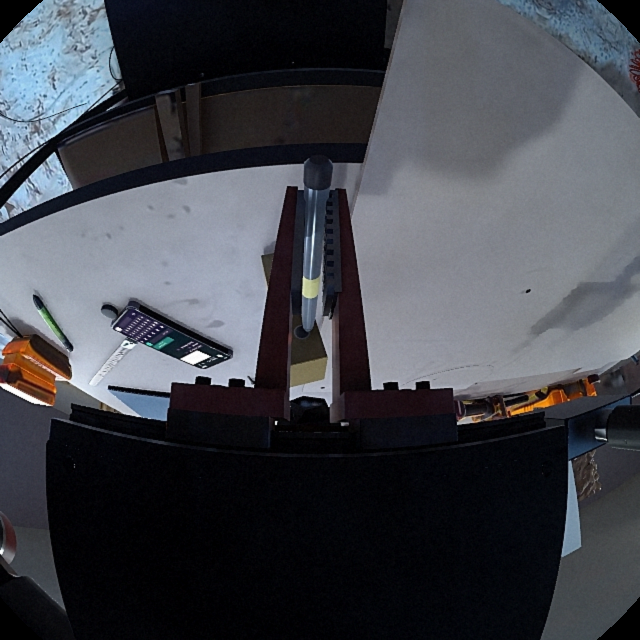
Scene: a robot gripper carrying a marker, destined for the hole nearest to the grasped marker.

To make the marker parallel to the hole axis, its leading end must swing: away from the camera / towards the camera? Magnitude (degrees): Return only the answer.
Towards, 7 degrees
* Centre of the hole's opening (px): (302, 331)
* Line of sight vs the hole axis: 30 degrees
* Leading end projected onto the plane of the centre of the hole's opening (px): (307, 332)
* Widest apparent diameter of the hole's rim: 14 px
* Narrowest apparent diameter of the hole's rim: 12 px
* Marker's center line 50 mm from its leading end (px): (310, 292)
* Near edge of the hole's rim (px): (302, 338)
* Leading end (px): (307, 331)
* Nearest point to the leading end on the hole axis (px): (302, 330)
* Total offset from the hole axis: 3.8 mm
